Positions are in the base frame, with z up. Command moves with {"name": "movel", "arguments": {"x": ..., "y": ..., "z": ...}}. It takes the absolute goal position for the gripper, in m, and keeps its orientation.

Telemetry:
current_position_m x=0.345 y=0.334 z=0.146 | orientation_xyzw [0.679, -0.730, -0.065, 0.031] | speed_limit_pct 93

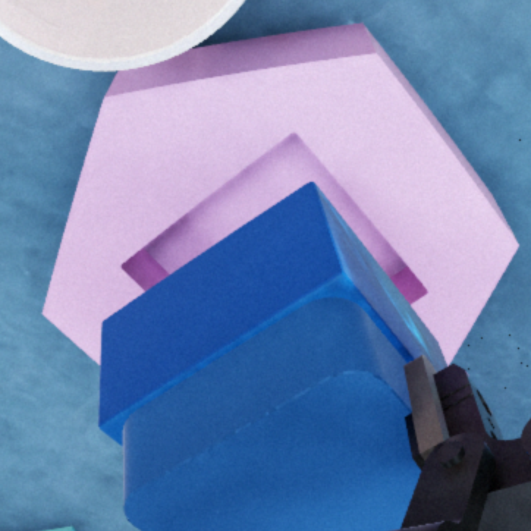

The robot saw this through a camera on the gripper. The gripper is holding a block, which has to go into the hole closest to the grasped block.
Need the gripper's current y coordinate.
0.334
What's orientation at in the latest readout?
[0.679, -0.730, -0.065, 0.031]
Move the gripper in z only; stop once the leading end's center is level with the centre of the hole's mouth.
{"name": "movel", "arguments": {"x": 0.345, "y": 0.334, "z": 0.096}}
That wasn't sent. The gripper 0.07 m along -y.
{"name": "movel", "arguments": {"x": 0.345, "y": 0.264, "z": 0.146}}
